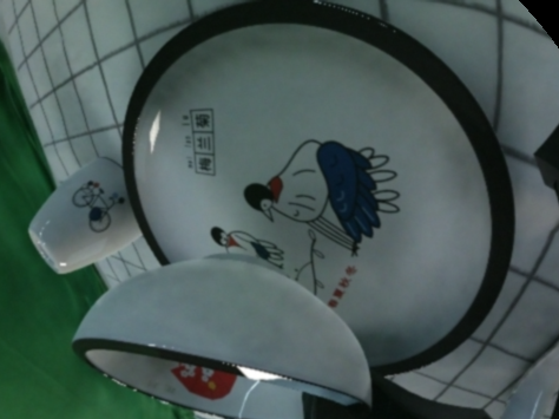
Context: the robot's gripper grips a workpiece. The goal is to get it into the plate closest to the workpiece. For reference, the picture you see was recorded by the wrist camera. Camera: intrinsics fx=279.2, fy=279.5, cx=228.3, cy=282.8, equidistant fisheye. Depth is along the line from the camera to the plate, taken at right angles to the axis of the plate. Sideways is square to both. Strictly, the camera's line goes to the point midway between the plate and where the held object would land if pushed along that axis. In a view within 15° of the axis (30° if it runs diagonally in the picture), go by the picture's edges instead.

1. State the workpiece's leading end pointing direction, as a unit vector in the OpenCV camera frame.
[0.22, -0.82, 0.53]
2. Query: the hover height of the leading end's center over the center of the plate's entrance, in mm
13.3
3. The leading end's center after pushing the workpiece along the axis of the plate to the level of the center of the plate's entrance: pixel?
(256, 269)
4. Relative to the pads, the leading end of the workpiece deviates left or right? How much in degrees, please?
11.7° right
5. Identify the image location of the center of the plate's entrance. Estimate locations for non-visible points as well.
(268, 246)
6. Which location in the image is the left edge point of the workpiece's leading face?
(190, 267)
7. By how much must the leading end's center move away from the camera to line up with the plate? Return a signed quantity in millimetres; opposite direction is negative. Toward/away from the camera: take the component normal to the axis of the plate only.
-17.8
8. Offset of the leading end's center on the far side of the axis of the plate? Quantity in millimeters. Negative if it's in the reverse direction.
17.8
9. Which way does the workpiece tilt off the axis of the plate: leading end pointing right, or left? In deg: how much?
21.8° left
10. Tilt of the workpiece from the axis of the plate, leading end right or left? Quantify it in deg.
21.8° left
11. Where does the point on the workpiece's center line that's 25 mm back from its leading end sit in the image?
(229, 337)
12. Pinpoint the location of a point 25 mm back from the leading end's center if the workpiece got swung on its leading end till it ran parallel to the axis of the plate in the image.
(209, 327)
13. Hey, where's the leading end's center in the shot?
(241, 287)
